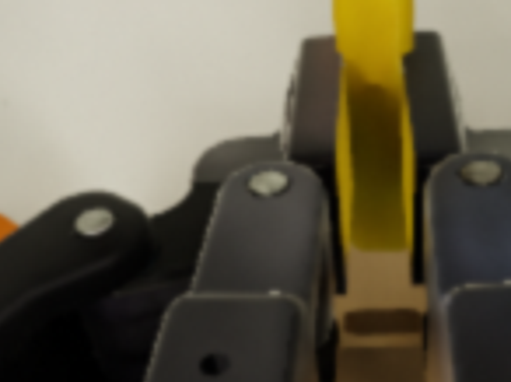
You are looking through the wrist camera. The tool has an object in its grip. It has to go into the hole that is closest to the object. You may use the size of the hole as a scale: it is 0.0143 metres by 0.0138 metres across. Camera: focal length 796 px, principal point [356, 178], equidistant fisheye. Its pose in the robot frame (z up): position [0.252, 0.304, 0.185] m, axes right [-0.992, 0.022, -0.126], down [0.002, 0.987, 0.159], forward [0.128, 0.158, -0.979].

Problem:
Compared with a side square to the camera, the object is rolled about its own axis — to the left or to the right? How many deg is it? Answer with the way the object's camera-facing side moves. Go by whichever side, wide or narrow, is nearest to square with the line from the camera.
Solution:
left, 5 deg

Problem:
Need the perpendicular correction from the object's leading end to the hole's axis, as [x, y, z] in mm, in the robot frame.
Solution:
[0.1, 0.0, 0.3]

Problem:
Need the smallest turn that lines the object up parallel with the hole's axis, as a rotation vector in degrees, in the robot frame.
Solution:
[22, 0, 1]

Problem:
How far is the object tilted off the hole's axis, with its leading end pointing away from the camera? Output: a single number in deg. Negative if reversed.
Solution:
22

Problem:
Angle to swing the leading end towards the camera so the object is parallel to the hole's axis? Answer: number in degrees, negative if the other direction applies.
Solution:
22
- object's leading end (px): [383, 238]
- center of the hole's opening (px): [383, 321]
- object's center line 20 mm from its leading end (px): [379, 136]
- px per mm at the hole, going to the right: 5.6
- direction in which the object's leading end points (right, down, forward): [0.05, 0.86, 0.51]
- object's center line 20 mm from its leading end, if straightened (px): [381, 123]
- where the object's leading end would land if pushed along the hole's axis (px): [384, 320]
